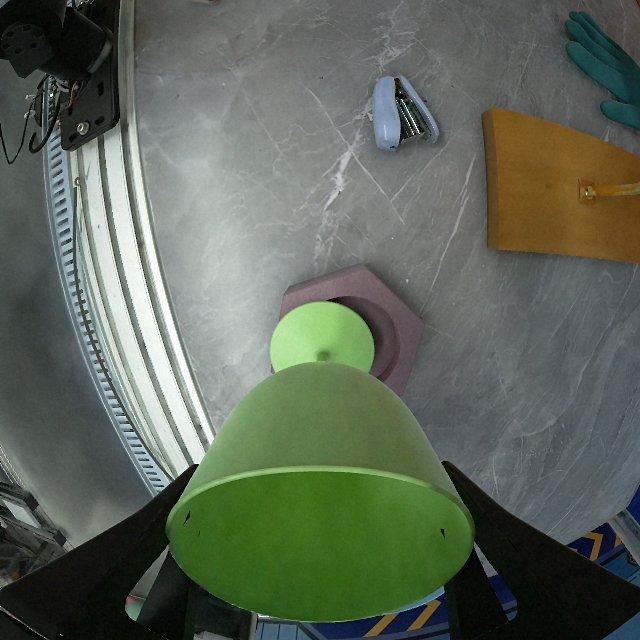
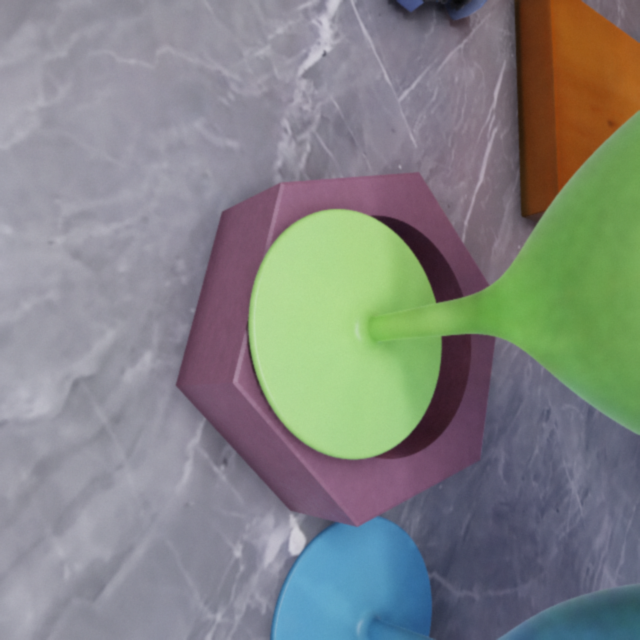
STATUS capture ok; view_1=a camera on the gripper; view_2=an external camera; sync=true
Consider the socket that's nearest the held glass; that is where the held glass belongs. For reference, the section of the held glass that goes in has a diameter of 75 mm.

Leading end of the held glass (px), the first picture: (321, 352)
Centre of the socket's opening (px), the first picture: (347, 349)
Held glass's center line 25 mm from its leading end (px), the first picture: (321, 366)
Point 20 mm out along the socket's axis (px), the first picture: (349, 360)
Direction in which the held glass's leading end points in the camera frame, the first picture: [0.01, -0.26, 0.96]
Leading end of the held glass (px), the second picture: (354, 332)
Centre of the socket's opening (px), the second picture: (392, 335)
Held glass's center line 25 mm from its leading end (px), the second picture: (414, 323)
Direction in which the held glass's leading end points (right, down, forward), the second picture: [-0.61, 0.11, 0.78]
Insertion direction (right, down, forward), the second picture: [-0.61, 0.10, 0.79]
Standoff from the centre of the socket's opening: 2.4 mm
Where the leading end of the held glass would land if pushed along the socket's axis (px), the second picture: (348, 332)
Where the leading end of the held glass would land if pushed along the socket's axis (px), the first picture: (322, 351)
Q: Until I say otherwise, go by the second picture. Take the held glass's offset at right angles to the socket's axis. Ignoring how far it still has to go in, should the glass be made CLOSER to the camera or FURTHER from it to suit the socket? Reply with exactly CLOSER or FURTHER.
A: FURTHER
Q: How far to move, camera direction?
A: 18.0 mm away from the camera.
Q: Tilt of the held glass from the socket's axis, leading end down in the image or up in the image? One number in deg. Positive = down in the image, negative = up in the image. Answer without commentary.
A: 0
